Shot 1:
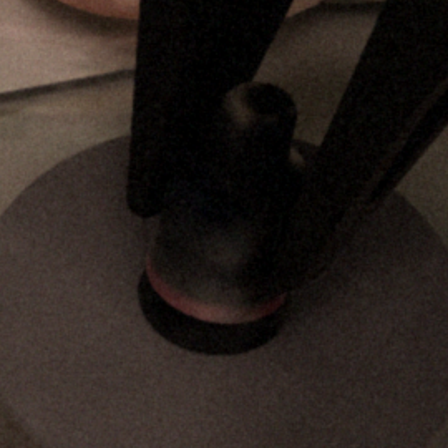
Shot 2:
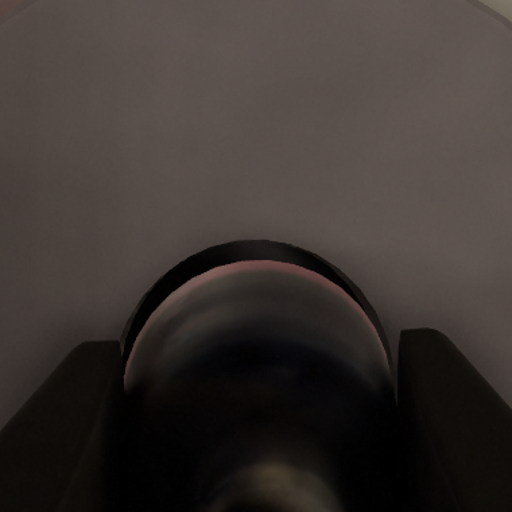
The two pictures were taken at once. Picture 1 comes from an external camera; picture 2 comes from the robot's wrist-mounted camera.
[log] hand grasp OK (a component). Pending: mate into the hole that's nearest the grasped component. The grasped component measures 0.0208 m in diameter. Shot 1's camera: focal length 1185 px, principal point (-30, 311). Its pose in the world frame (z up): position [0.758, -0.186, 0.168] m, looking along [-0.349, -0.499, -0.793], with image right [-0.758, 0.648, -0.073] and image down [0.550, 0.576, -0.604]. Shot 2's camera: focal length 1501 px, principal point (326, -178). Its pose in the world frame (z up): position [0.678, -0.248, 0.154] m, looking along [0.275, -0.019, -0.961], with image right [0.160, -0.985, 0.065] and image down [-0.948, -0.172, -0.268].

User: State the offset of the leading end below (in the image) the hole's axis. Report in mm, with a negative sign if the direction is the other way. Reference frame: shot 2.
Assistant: 0

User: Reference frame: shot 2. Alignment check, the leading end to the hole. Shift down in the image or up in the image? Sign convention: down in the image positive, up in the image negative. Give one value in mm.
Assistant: 0

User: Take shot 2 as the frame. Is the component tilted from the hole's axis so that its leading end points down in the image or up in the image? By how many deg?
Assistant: Up, 11°

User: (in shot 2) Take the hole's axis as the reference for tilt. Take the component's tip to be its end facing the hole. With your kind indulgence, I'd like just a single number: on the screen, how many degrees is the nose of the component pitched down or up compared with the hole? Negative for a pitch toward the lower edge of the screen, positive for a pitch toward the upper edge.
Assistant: +11°
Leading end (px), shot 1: (215, 276)
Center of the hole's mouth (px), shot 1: (214, 293)
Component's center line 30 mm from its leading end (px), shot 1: (260, 106)
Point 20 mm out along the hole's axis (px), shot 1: (227, 203)
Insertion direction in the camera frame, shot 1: [0.07, 0.60, 0.79]
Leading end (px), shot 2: (257, 395)
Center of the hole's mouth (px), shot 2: (253, 387)
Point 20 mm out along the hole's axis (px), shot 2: (259, 415)
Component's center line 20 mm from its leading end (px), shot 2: (264, 489)
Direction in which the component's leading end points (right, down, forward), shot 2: [-0.07, 0.08, 0.99]
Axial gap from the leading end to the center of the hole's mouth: 4 mm
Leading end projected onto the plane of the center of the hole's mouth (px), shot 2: (256, 390)
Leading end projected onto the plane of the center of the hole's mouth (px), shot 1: (213, 291)

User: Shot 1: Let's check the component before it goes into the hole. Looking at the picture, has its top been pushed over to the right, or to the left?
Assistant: Right

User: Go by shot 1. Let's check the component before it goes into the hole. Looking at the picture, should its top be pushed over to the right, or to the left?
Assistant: Left
